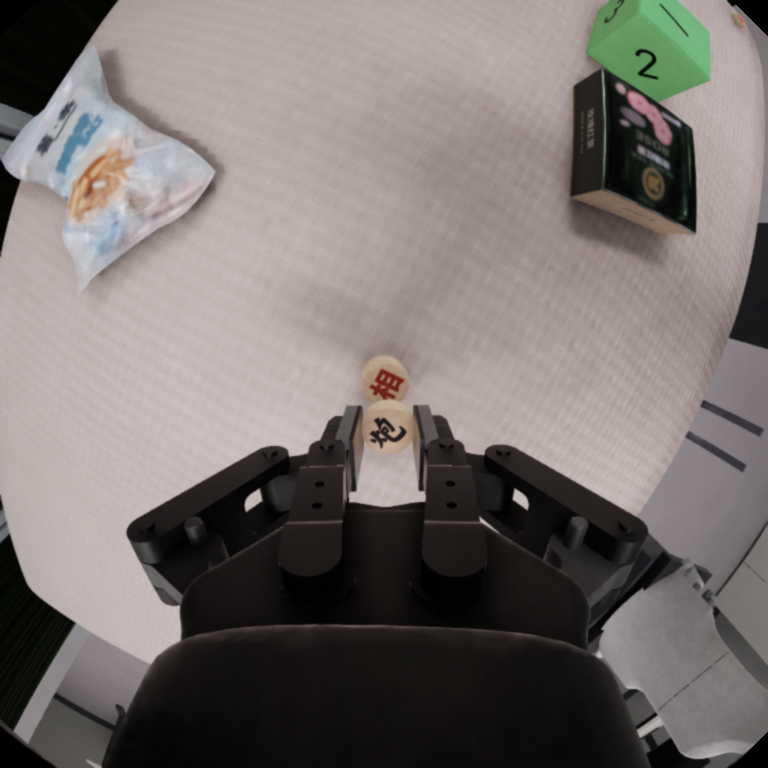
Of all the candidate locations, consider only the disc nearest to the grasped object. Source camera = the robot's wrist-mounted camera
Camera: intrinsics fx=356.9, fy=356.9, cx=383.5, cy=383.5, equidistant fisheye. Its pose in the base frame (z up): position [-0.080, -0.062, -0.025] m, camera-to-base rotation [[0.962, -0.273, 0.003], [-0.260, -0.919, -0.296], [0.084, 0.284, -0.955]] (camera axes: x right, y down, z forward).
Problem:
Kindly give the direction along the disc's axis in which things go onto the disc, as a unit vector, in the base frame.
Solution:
[0.00, 0.00, -1.00]

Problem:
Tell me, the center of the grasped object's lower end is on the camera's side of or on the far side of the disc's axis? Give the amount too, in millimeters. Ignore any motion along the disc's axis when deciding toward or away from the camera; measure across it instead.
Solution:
far side, 12.7 mm

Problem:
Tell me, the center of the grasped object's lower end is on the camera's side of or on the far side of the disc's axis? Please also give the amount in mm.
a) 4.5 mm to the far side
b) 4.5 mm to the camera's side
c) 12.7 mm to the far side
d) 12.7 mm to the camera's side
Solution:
c

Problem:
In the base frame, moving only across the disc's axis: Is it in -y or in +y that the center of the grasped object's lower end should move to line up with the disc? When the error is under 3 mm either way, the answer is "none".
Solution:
+y

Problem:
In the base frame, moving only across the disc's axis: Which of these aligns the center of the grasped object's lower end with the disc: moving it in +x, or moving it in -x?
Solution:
+x

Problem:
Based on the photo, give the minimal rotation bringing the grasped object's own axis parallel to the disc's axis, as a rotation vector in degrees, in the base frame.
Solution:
[1, 6, 0]

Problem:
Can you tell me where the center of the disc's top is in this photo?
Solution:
(385,386)

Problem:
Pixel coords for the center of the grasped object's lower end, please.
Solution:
(388,422)

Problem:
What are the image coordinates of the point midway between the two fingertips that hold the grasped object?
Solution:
(387,431)

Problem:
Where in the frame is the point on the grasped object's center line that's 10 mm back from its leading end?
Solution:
(388,431)

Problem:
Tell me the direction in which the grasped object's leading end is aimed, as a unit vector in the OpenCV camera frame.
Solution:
[0.02, -0.30, 0.95]

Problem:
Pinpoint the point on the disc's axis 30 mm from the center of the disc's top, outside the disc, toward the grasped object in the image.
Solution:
(392,407)

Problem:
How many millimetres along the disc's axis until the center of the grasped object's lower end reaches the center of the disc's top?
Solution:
14.5 mm

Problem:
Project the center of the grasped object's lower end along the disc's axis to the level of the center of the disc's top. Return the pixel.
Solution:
(385,411)

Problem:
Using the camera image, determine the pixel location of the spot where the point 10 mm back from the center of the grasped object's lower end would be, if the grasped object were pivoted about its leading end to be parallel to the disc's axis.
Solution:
(390,430)
